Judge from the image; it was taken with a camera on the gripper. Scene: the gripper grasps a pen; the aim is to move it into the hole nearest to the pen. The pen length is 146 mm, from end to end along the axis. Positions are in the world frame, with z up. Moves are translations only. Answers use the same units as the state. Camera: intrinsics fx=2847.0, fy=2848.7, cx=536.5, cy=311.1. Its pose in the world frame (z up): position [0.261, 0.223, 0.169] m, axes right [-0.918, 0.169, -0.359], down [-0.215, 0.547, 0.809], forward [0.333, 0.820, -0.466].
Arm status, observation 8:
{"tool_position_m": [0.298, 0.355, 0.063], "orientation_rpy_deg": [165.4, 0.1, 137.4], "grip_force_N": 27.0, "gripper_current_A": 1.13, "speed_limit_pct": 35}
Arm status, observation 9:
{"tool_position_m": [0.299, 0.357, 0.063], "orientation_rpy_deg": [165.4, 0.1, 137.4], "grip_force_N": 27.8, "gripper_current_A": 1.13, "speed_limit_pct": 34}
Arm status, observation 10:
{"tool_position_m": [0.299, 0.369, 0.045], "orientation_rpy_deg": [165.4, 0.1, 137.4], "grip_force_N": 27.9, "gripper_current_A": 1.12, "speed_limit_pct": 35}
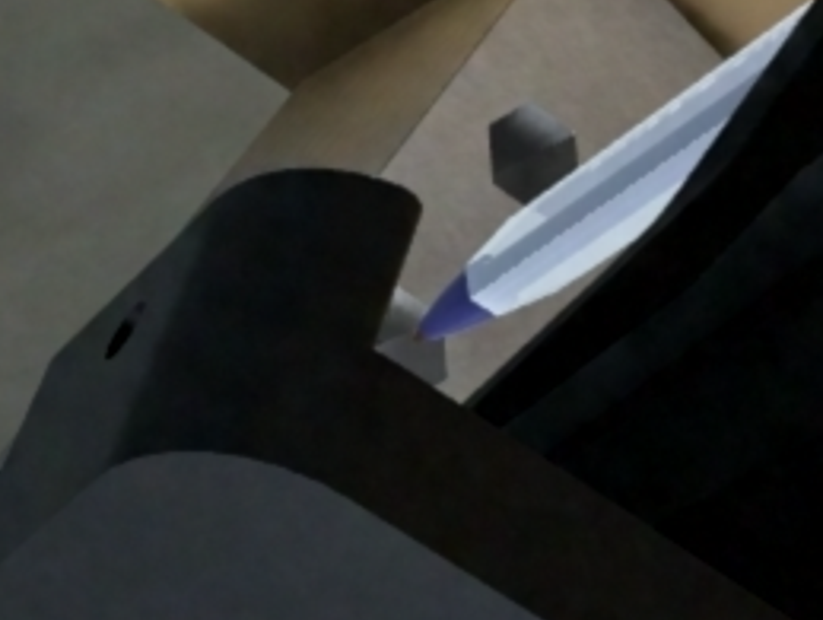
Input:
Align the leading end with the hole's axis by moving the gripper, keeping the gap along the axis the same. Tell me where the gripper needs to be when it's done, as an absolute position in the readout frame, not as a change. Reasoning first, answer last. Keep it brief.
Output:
Now at [0.299, 0.369, 0.045]
Move by [-0.001, 0.001, -0.002]
x: 0.299 - 0.001 = 0.298
y: 0.369 + 0.001 = 0.370
z: 0.045 - 0.002 = 0.043
So: [0.298, 0.370, 0.043]
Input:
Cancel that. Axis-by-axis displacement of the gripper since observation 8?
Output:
[0.001, 0.014, -0.018]
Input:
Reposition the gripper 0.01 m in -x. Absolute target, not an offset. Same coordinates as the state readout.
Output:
[0.289, 0.369, 0.045]
